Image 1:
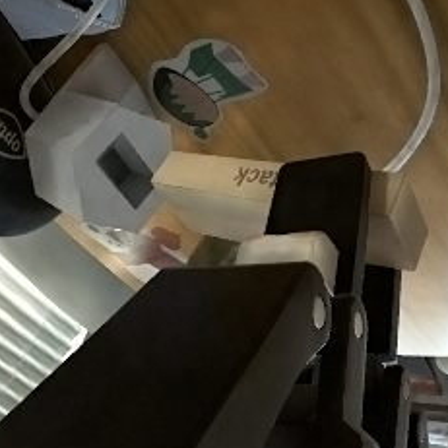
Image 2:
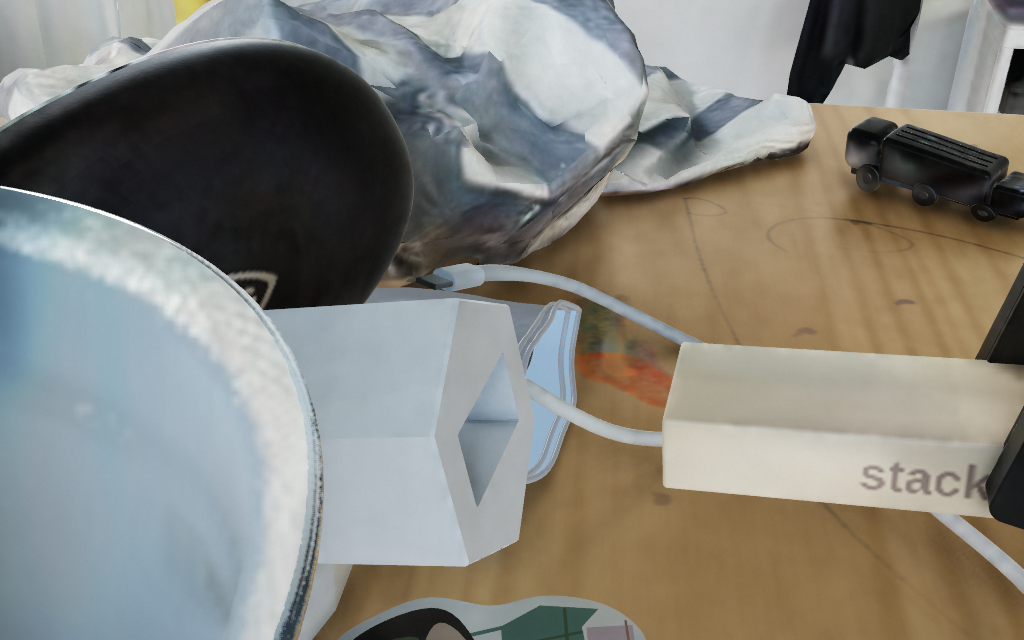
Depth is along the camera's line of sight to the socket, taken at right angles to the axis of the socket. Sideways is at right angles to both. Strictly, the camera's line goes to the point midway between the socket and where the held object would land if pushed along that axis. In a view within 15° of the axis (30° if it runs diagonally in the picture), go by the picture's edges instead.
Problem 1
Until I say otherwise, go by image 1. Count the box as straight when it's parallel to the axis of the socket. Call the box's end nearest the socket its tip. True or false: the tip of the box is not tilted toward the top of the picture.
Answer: True

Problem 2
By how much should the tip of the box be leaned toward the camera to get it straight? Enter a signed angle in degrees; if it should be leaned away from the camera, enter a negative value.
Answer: -2.4°

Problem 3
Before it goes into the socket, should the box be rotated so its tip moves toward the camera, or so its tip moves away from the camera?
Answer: It should be rotated so its tip moves away from the camera.

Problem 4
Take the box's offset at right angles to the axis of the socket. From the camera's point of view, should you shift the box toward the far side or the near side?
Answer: The far side

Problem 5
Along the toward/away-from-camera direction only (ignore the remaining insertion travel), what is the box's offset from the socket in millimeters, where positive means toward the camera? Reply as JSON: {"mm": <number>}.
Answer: {"mm": 2.0}

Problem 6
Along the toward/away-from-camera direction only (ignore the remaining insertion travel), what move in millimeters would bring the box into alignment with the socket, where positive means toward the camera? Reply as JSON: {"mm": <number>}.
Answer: {"mm": -2.0}
